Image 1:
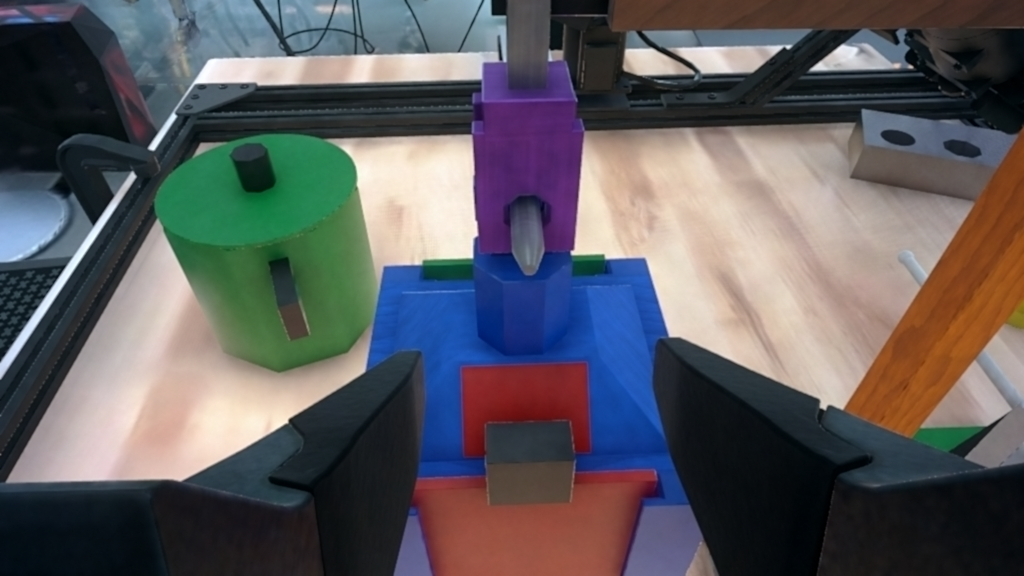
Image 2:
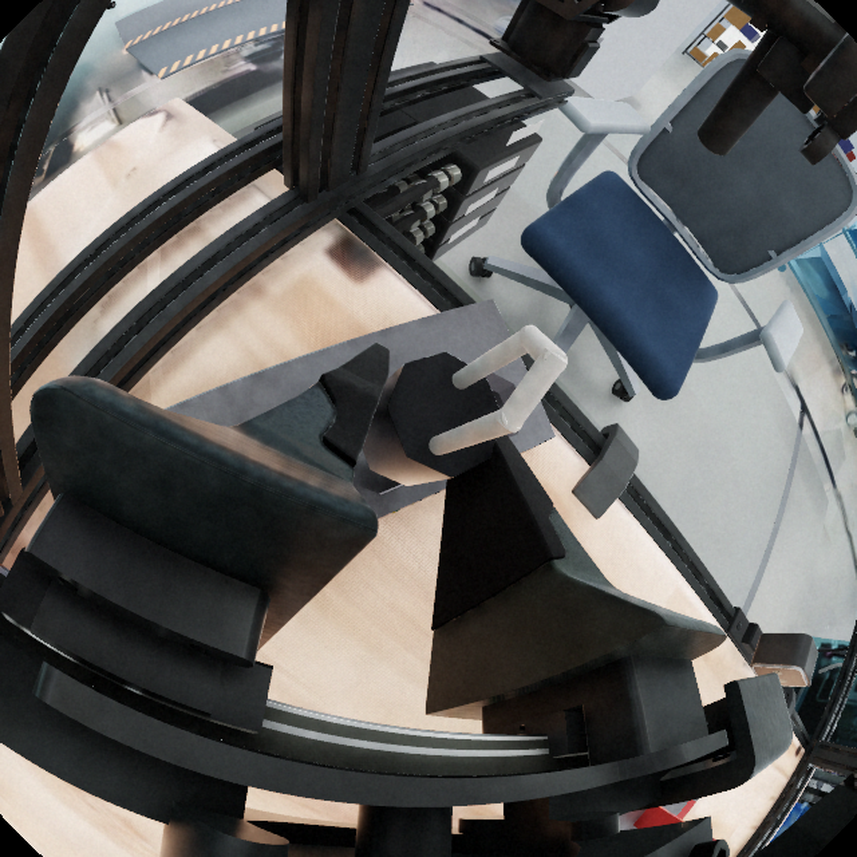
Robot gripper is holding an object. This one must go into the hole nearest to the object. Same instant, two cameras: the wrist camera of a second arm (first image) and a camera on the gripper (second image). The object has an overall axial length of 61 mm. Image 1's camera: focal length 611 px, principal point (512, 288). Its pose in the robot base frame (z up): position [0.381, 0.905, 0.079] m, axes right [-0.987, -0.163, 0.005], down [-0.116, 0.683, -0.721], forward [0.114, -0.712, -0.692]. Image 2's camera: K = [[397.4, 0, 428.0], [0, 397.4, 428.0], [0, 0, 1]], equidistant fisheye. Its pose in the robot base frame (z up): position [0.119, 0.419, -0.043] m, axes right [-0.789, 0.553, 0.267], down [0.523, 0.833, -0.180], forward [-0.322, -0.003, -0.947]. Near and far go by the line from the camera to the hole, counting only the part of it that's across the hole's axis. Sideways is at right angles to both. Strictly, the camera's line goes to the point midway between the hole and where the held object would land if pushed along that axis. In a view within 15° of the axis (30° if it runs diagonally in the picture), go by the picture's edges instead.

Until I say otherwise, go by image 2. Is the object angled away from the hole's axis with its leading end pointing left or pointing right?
left
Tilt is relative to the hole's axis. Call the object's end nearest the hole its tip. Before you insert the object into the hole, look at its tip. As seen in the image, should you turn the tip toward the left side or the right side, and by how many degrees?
The right side, 9 degrees
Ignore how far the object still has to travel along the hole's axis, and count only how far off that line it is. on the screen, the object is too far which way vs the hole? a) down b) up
b
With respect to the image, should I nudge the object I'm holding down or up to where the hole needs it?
down
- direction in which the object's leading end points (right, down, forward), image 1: [-0.14, 0.65, 0.75]
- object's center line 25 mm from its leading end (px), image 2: (447, 413)
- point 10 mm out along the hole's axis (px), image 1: (968, 137)
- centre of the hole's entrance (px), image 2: (380, 453)
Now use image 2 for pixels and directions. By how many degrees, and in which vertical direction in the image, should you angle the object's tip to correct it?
2° up
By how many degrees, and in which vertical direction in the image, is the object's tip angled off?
2° down
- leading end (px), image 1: (987, 110)
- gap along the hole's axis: 33.1 mm
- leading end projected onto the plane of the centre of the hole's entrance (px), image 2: (385, 449)
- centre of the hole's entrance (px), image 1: (962, 148)
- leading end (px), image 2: (405, 434)
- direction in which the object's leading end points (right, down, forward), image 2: [-0.42, 0.20, 0.89]
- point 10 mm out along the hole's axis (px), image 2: (385, 449)
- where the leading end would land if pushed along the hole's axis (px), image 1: (964, 148)
